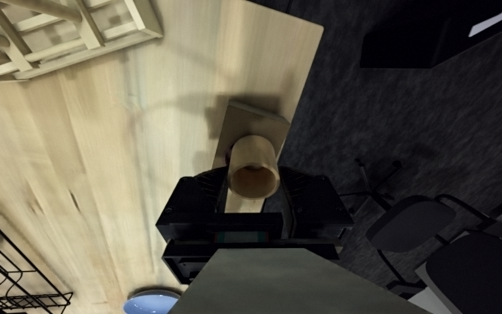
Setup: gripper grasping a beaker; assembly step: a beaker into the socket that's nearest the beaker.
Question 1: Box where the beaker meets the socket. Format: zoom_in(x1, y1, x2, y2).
zoom_in(180, 110, 290, 220)
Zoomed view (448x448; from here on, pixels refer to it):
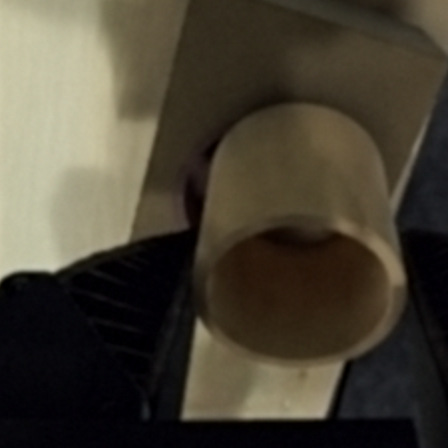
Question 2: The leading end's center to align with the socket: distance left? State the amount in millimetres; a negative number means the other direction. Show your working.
Leading end at (297, 178), socket at (267, 202)
Gap along the axis ≈ 4.9 mm
Pushed straight in, it lands at (295, 171)
Its miss has a component of 32.4 px right
Scale that way ≈ 2.86 px/mm
Offset = 32.4 / 2.86 = 11.3 mm
Final answer: 11.3
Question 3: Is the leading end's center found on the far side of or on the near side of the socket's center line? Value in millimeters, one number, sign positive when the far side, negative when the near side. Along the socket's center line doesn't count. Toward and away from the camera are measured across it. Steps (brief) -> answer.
Leading end at (297, 178), socket at (267, 202)
Gap along the axis ≈ 4.9 mm
Pushed straight in, it lands at (295, 171)
Its miss has a component of 26.1 px to the near side
Scale that way ≈ 2.51 px/mm
Offset = 26.1 / 2.51 = 10.4 mm
Final answer: -10.4
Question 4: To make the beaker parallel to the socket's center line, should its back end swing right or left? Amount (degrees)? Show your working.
Leading end at (297, 178)
50 mm back along its center line: (298, 281)
If it were straight, that would be at (314, 264)
The difference has a component of 17.6 px left
At about 3.64 px/mm, that's 17.6 / 3.64 = 4.8 mm
Its back end leans asin(4.8 / 50) = 6° that way, so its leading end points right
Final answer: right, 6 degrees
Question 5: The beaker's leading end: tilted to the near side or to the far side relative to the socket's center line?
near side
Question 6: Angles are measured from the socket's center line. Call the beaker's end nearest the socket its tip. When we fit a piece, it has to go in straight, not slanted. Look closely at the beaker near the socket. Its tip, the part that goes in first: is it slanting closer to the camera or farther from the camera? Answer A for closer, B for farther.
A
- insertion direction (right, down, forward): [-0.08, -0.48, 0.87]
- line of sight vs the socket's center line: 30 degrees
